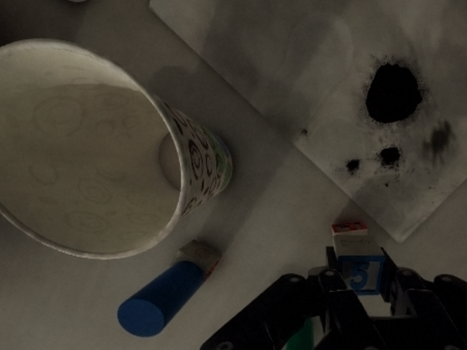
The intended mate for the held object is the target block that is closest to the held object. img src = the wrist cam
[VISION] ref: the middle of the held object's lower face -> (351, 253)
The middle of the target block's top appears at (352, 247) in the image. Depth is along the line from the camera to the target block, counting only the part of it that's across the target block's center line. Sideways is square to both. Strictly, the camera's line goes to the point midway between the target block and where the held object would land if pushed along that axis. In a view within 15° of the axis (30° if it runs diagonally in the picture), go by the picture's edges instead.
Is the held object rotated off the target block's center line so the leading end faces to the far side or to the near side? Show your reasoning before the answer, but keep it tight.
Leading end at (351, 253)
20 mm back along its center line: (356, 267)
If it were straight, that would be at (356, 264)
The difference has a component of 3.2 px to the far side
At about 1.38 px/mm, that's 3.2 / 1.38 = 2.3 mm
Its back end leans asin(2.3 / 20) = 7° that way, so its leading end points to the near side
So: Near side
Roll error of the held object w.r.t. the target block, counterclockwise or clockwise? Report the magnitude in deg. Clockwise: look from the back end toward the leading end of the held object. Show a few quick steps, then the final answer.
Across its leading end, its midline runs from (332, 253) to (371, 253)
Matched to the target block, that would run from (332, 255) to (371, 251)
So it's rolled about 8° clockwise
So: Clockwise, 8°
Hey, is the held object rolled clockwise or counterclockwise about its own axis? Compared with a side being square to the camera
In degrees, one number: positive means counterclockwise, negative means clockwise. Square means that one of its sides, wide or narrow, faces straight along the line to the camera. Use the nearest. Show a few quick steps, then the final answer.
Across its leading end, its midline runs from (332, 253) to (371, 253)
Square to the camera, that would run from (333, 259) to (370, 247)
So it's rolled about 21° clockwise
So: -21
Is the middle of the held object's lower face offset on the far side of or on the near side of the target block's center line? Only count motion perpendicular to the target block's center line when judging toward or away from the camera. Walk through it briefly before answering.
Leading end at (351, 253), target block at (352, 247)
Gap along the axis ≈ 29.8 mm
Pushed straight on, it lands at (346, 240)
Its miss has a component of 8.5 px to the near side
Scale that way ≈ 1.09 px/mm
Offset = 8.5 / 1.09 = 7.8 mm
So: Near side
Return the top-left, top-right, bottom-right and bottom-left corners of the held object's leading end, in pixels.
(332, 234), (373, 234), (369, 270), (331, 270)
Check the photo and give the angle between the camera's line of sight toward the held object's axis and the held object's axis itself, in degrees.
30°
